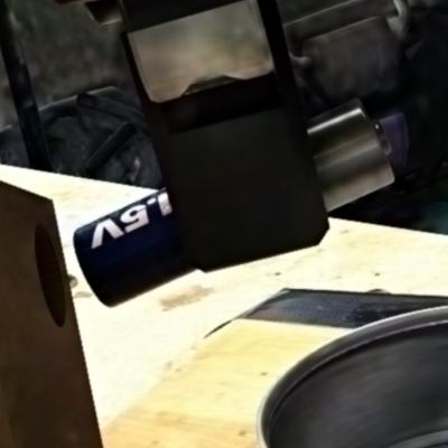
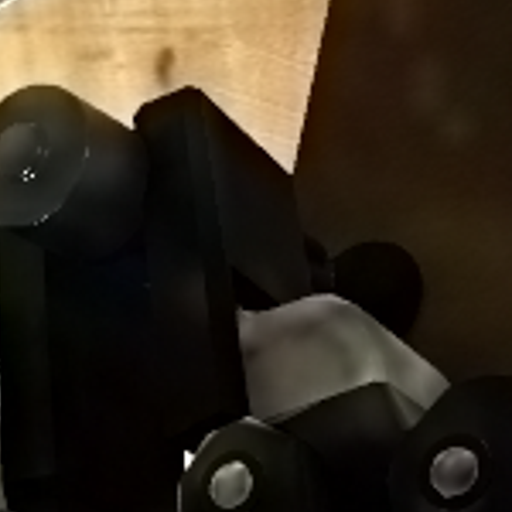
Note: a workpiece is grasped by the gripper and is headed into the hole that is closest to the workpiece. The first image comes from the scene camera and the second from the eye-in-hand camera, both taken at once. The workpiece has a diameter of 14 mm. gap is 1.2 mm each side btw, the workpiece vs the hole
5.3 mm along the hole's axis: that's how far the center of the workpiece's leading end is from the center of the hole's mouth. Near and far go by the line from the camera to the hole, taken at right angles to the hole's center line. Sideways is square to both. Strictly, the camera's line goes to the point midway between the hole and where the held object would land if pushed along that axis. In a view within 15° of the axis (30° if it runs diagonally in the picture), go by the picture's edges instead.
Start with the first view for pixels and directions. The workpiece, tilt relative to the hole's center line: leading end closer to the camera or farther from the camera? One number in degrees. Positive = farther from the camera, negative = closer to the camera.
5.8
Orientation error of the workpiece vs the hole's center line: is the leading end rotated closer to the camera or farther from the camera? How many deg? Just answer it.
Farther, 5.8°
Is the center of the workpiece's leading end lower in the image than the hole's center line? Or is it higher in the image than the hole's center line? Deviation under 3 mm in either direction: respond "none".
none
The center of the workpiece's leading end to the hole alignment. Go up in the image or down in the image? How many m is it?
Up, 0.0005 m
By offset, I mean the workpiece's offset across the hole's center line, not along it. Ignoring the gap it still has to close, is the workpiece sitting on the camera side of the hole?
No
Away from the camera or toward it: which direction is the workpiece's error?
Away from the camera.
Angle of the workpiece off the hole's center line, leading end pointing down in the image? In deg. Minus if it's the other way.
12.3
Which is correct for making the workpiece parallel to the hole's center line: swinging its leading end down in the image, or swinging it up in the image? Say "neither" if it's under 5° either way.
Up
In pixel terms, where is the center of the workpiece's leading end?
(92, 269)
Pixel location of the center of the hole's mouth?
(50, 275)
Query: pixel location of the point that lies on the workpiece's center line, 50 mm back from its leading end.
(383, 136)
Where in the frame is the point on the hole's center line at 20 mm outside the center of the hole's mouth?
(177, 248)
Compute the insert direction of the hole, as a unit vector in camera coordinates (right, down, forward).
[-0.97, 0.20, 0.10]
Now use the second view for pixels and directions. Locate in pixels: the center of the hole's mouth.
(359, 304)
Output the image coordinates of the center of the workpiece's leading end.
(282, 288)
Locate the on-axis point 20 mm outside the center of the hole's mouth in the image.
(263, 224)
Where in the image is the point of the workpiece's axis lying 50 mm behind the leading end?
(17, 149)
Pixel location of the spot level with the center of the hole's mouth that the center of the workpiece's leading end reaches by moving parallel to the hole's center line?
(307, 307)
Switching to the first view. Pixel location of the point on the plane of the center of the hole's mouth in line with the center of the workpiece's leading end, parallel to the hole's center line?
(60, 276)
